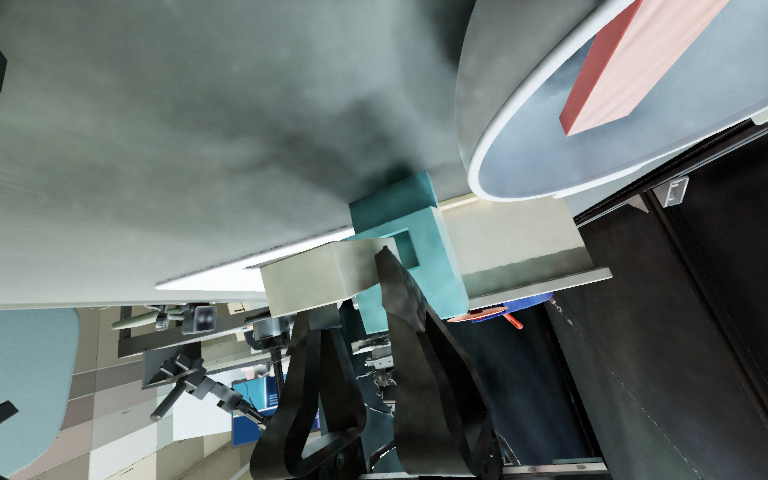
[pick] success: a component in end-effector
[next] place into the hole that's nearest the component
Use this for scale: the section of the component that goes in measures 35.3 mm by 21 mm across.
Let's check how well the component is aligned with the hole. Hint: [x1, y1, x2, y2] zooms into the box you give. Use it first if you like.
[250, 170, 450, 370]
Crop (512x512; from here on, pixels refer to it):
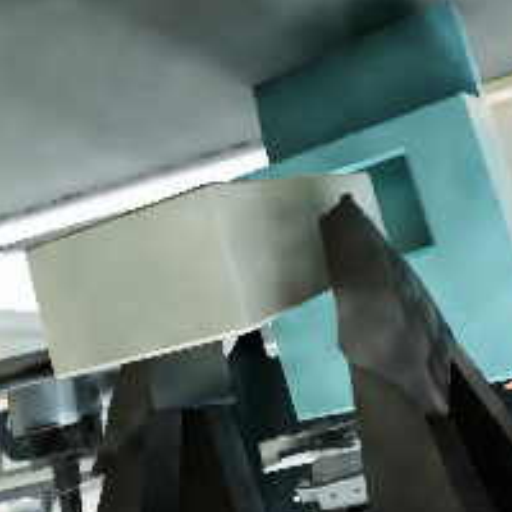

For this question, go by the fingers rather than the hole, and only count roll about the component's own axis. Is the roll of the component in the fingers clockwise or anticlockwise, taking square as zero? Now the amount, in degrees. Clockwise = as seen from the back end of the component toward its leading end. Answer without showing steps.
clockwise, 6 deg

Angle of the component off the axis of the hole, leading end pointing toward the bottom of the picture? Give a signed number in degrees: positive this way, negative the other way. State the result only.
1

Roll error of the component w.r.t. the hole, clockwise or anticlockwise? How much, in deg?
clockwise, 1 deg

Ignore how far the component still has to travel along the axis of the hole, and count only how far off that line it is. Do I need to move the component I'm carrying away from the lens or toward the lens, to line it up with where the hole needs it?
I need to move it toward the lens.

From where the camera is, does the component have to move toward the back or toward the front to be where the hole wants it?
front
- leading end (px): [317, 233]
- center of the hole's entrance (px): [345, 222]
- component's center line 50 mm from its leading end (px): [202, 265]
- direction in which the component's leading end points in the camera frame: [0.36, -0.03, 0.93]
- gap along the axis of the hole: 8.6 mm
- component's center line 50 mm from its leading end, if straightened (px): [199, 269]
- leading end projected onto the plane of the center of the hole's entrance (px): [330, 228]
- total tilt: 1 deg
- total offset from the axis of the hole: 4.5 mm
